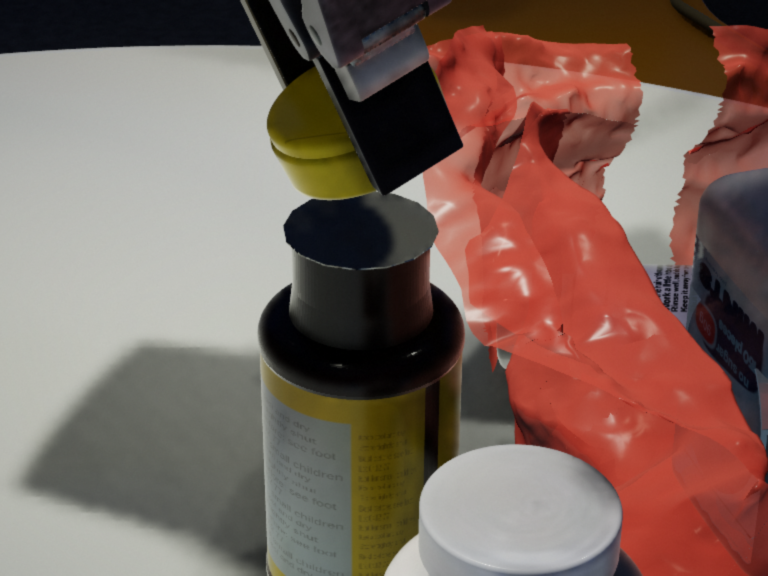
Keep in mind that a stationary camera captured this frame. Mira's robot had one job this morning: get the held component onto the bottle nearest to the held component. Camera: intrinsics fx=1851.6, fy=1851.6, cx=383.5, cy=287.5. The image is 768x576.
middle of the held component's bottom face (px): (369, 145)
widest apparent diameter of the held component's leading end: 174 px
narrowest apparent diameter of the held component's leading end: 85 px
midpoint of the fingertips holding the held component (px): (379, 137)
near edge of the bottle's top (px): (360, 268)
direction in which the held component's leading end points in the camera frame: [0.35, 0.76, 0.55]
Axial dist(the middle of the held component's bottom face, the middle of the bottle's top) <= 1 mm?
no
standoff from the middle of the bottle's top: 20 mm
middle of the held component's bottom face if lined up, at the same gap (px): (360, 153)
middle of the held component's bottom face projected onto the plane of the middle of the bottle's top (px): (369, 219)
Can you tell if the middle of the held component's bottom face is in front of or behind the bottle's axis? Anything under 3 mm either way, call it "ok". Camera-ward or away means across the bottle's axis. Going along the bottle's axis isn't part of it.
behind
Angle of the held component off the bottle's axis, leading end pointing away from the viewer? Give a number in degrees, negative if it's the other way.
4
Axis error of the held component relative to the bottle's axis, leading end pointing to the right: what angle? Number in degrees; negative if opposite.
21
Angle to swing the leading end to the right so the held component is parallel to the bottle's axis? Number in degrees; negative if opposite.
-21
